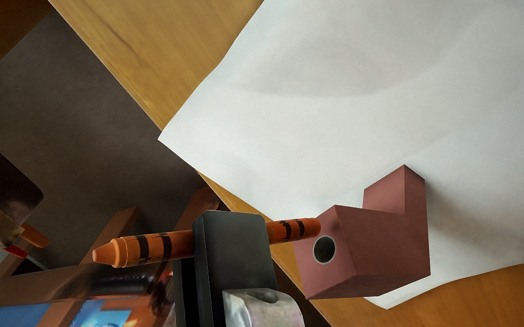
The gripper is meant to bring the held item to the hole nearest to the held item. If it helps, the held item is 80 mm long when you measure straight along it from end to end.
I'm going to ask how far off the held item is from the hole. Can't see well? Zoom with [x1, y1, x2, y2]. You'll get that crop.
[230, 150, 380, 300]
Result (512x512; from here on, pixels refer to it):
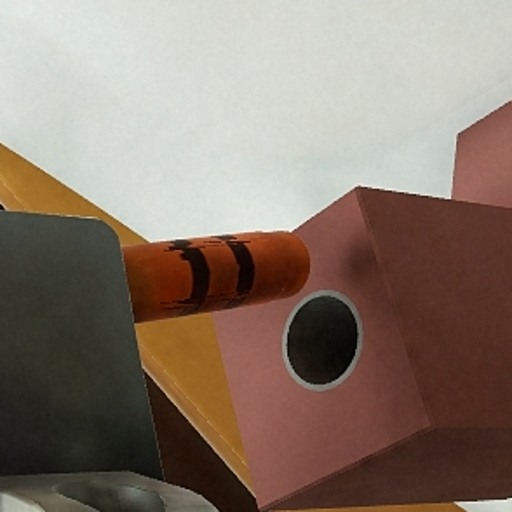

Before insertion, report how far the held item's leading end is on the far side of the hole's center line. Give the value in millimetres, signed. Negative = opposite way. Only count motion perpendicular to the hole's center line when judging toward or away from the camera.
-4.8

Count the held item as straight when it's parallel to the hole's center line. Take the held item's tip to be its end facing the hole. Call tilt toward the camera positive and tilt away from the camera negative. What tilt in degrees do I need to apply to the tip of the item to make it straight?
+4°

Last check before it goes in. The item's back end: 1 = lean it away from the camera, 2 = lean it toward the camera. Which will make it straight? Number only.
1

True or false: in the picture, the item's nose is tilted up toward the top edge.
True

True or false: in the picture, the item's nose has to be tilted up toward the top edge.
False
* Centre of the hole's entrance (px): (321, 340)
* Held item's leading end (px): (284, 264)
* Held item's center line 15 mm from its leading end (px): (186, 277)
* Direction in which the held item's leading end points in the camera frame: [0.78, 0.01, 0.62]
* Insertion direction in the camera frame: [0.82, 0.16, 0.55]
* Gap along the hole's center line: 10.8 mm
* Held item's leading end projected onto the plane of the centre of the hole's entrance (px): (352, 270)
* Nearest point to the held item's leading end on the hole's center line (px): (253, 336)
